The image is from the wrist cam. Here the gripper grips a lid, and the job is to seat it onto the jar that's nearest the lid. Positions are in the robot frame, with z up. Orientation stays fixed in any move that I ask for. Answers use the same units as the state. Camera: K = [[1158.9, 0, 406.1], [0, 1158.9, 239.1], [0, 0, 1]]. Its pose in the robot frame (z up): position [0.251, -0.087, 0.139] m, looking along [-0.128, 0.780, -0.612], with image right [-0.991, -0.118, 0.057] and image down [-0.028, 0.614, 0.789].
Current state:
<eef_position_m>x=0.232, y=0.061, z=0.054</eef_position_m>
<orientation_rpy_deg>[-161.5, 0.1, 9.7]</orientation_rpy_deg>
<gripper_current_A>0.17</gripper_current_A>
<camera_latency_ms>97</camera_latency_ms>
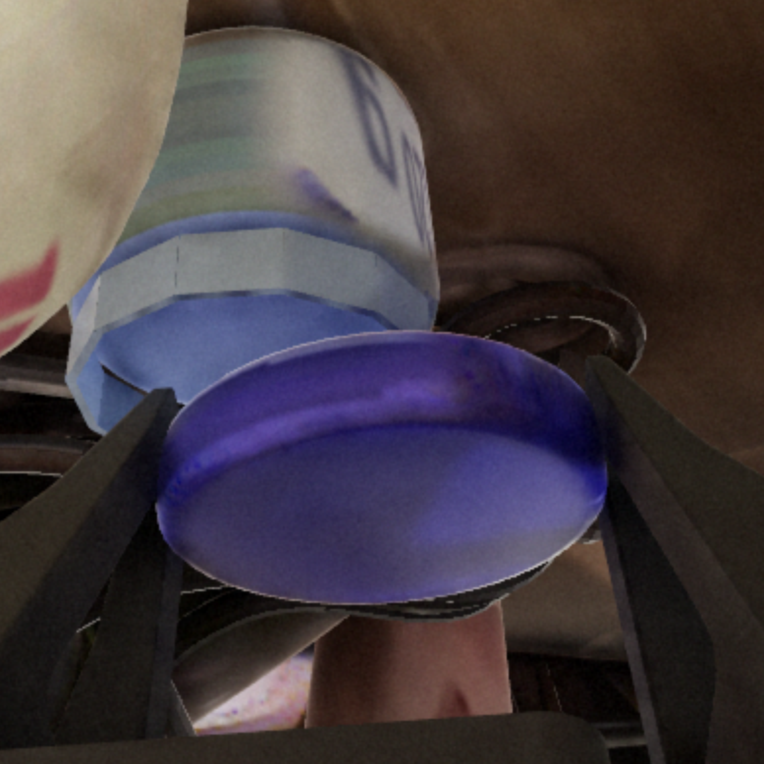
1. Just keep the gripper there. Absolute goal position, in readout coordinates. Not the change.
x=0.232, y=0.061, z=0.054

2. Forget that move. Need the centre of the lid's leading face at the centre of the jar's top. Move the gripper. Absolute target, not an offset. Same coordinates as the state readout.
x=0.250, y=0.067, z=0.043
